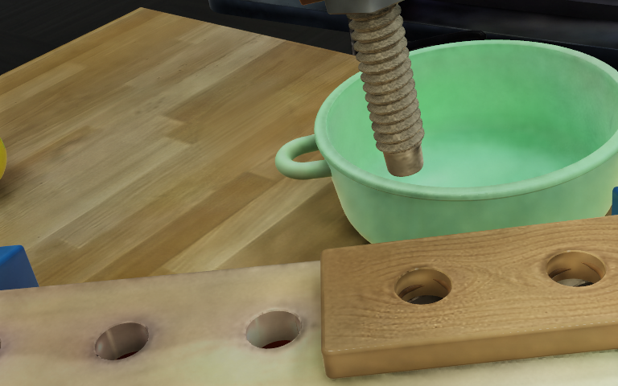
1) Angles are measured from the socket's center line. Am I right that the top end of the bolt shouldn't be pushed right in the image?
No
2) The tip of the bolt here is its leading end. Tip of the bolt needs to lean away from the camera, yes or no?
Yes
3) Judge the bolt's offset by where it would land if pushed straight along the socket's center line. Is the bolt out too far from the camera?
Yes
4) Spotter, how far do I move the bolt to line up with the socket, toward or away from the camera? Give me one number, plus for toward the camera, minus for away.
+5.2 mm
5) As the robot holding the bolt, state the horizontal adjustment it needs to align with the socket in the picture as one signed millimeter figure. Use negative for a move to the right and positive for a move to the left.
-1.1 mm
